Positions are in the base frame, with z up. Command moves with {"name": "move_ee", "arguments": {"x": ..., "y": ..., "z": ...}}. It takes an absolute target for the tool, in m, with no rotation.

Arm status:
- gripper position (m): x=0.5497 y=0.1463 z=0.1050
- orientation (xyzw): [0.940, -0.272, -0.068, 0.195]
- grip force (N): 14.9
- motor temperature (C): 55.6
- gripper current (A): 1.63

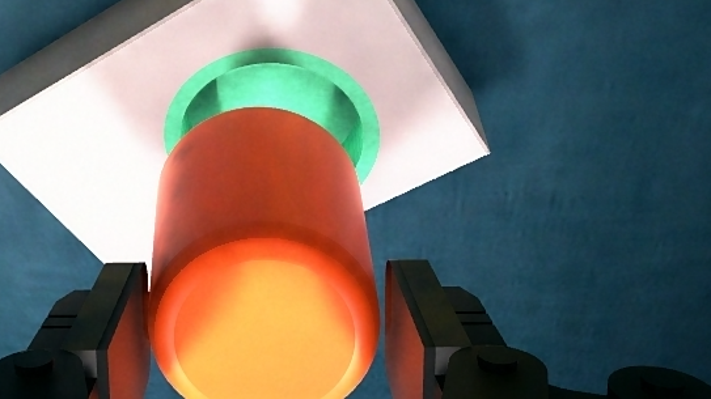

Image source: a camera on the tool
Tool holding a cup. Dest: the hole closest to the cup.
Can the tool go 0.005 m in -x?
{"name": "move_ee", "arguments": {"x": 0.5447, "y": 0.1463, "z": 0.1050}}
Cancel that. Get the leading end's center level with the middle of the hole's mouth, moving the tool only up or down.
{"name": "move_ee", "arguments": {"x": 0.5497, "y": 0.1463, "z": 0.0767}}
